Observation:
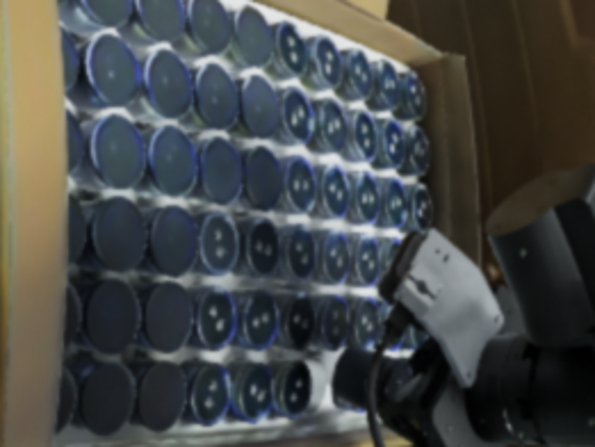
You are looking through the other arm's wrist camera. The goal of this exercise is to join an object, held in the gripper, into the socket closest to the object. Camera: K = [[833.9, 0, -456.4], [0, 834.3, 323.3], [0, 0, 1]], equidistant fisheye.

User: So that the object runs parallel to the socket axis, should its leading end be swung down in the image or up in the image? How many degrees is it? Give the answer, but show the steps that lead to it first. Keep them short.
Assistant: Leading end at (346, 373)
30 mm back along its center line: (378, 383)
If it were straight, that would be at (379, 378)
The difference has a component of 5.1 px down in the image
At about 1.56 px/mm, that's 5.1 / 1.56 = 3.3 mm
Its rear end leans asin(3.3 / 30) = 6° that way, so its leading end points up in the image
So: 6 degrees down

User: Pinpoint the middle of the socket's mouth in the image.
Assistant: (312, 385)

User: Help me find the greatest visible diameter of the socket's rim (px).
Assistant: 57

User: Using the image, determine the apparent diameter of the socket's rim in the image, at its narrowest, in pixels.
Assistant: 29

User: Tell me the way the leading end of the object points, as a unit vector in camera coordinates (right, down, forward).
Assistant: [0.02, -0.17, 0.99]

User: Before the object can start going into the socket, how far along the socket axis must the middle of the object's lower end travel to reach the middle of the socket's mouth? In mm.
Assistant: 24.8 mm

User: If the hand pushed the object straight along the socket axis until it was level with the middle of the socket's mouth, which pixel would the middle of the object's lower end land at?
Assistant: (321, 369)
